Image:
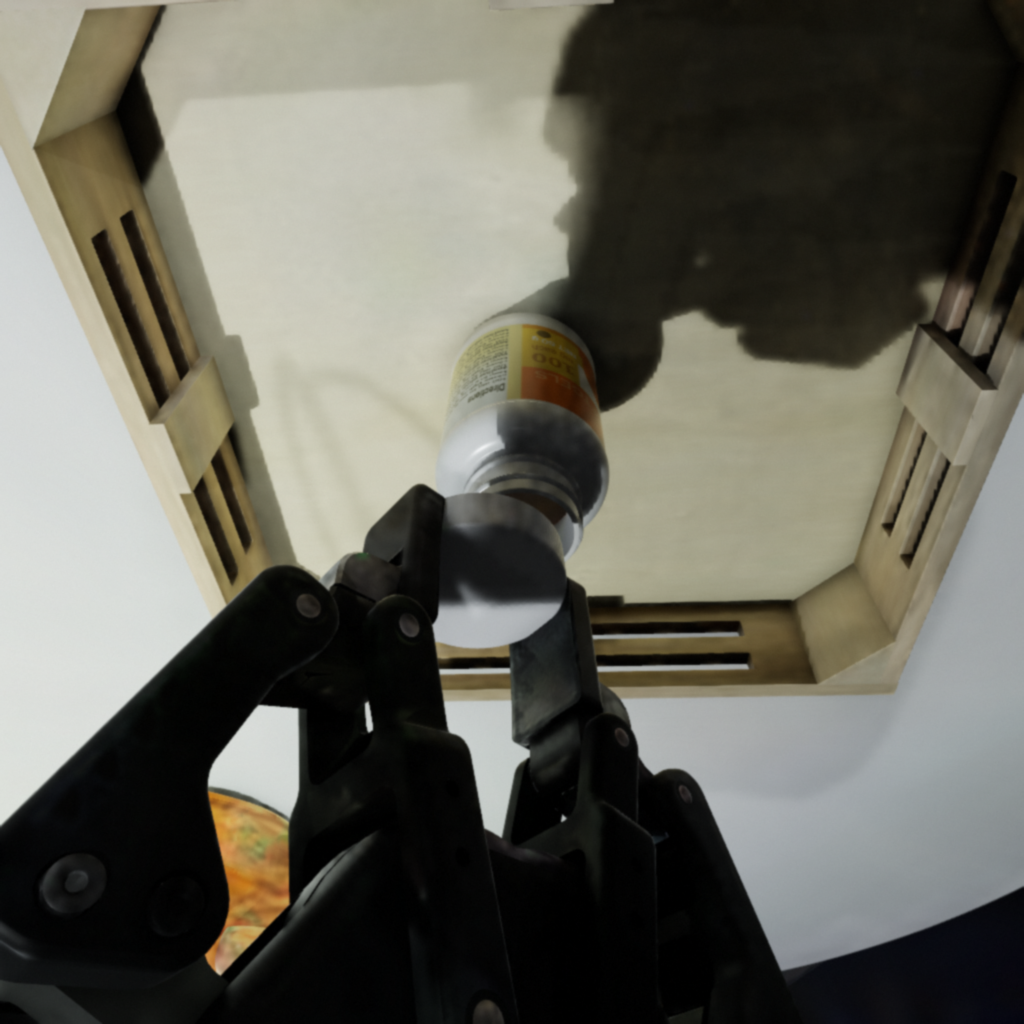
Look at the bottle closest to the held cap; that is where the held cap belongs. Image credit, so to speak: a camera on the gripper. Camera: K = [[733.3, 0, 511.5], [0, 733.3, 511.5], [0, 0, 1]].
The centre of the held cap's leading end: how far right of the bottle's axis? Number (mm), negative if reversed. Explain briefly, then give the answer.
Leading end at [478, 559], bottle at [521, 535]
Gap along the axis ≈ 35.4 mm
Pushed straight on, it lands at [485, 473]
Its miss has a component of 38.3 px left
Scale that way ≈ 3.48 px/mm
Offset = 38.3 / 3.48 = 11.0 mm
So: -11.0

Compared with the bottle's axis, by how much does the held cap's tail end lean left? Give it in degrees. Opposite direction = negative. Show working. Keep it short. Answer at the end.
Leading end at [478, 559]
10 mm back along its center line: [479, 588]
If it were straight, that would be at [476, 588]
The difference has a component of 2.8 px right
At about 4.35 px/mm, that's 2.8 / 4.35 = 0.6 mm
Its tail end leans asin(0.6 / 10) = 3° that way, so its leading end points left
So: -3

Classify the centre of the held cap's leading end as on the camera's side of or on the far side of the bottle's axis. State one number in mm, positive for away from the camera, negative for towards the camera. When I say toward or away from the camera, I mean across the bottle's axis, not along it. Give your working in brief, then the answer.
Leading end at [478, 559], bottle at [521, 535]
Gap along the axis ≈ 35.4 mm
Pushed straight on, it lands at [485, 473]
Its miss has a component of 60.6 px towards the camera
Scale that way ≈ 2.73 px/mm
Offset = 60.6 / 2.73 = 22.2 mm
So: -22.2

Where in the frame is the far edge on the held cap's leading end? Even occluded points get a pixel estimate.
[477, 617]

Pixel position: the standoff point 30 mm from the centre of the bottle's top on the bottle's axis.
[520, 608]

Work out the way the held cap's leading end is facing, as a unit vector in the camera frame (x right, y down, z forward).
[-0.05, -0.63, 0.78]
